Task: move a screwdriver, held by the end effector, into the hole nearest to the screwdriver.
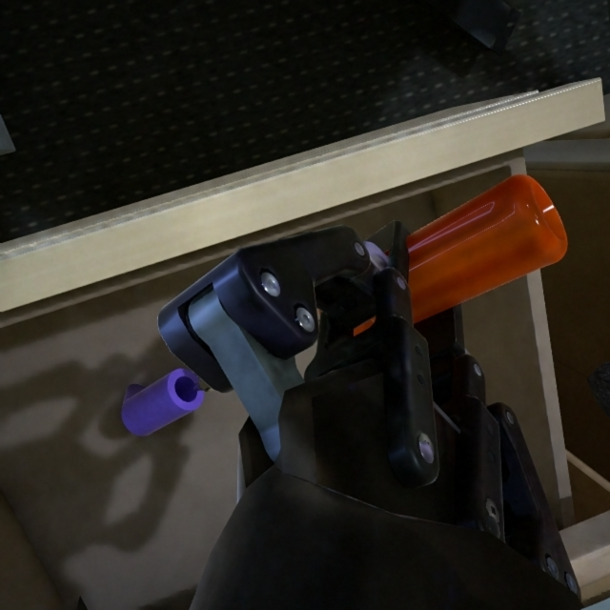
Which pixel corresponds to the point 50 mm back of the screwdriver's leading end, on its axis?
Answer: (255, 358)
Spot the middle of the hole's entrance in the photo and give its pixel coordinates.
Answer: (186, 389)
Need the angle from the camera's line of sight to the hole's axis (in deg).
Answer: 42 degrees
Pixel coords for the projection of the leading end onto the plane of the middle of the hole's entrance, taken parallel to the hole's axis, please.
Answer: (182, 396)
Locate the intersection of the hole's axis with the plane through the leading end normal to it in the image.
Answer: (197, 382)
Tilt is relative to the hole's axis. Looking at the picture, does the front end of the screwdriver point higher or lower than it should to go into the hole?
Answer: higher
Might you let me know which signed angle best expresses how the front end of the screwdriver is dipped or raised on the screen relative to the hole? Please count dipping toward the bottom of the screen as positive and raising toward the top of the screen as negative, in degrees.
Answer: -2°
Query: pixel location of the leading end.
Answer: (194, 389)
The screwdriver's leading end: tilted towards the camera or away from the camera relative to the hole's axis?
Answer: away
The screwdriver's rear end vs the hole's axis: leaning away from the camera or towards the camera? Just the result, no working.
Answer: towards
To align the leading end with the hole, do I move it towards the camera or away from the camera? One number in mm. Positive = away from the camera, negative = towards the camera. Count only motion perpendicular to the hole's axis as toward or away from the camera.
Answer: 4.7
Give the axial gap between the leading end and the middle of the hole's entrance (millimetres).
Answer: 10.2 mm
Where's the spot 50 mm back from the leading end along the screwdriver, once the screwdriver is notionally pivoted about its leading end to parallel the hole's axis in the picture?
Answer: (258, 352)
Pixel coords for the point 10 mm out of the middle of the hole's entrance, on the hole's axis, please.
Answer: (197, 382)
